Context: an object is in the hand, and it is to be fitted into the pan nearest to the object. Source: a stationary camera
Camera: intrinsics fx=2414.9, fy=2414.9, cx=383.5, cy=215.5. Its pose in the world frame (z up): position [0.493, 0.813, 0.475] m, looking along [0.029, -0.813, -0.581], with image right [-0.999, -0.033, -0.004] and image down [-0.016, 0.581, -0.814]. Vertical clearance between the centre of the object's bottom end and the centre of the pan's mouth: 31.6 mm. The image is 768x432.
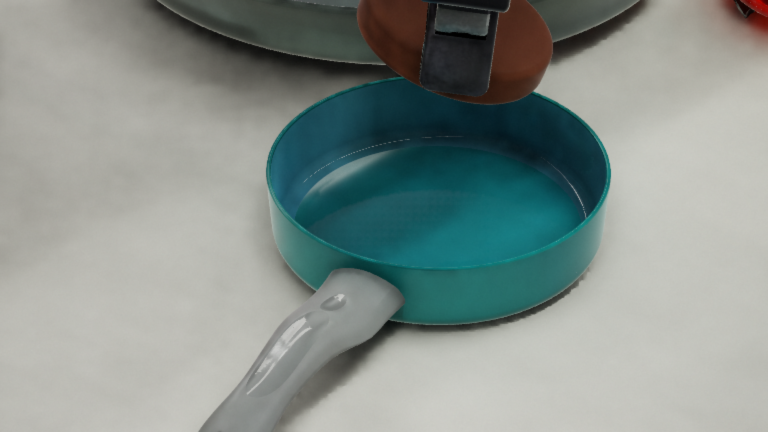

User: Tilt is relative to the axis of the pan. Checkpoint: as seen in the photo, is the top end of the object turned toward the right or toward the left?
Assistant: right

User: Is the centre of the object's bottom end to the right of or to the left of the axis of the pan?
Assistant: Right

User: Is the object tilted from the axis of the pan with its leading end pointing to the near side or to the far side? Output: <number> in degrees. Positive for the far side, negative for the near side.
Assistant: 1

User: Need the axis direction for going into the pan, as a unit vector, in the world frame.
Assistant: [0.00, 0.00, -1.00]

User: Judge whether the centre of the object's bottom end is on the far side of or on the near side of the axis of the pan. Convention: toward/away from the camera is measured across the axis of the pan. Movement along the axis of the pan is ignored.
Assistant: Far side

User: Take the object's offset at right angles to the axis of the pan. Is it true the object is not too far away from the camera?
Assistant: No

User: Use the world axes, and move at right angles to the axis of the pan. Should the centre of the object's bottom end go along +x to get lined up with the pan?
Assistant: Yes

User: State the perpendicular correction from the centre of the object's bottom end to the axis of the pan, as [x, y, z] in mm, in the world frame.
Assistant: [2.6, 24.5, 0.0]

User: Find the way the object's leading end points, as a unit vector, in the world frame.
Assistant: [0.33, -0.02, -0.94]
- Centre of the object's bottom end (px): (448, 45)
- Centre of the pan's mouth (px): (438, 166)
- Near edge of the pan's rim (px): (436, 267)
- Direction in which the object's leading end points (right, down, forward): [-0.33, 0.75, 0.58]
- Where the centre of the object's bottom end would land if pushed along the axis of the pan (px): (447, 125)
